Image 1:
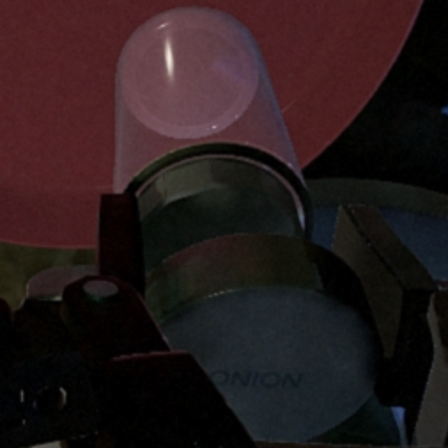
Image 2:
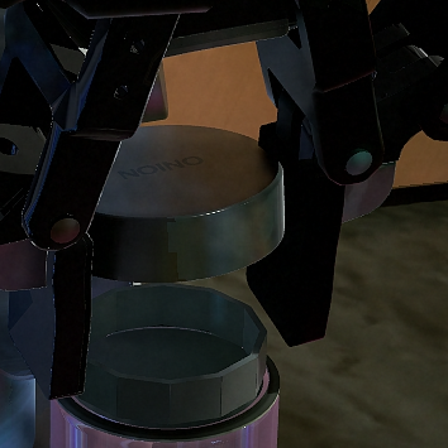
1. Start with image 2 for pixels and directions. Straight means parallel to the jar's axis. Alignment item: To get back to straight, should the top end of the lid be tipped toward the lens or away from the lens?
The top end should be tipped 4.0° toward the lens.
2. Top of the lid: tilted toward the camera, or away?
Away
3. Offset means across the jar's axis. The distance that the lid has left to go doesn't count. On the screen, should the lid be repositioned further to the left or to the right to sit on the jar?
It should be repositioned further to the right.
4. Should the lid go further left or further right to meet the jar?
right
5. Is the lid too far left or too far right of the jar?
left
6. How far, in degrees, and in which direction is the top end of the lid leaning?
3.6° to the left
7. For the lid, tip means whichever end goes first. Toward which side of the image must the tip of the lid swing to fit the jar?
Left
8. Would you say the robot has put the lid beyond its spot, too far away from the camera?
No
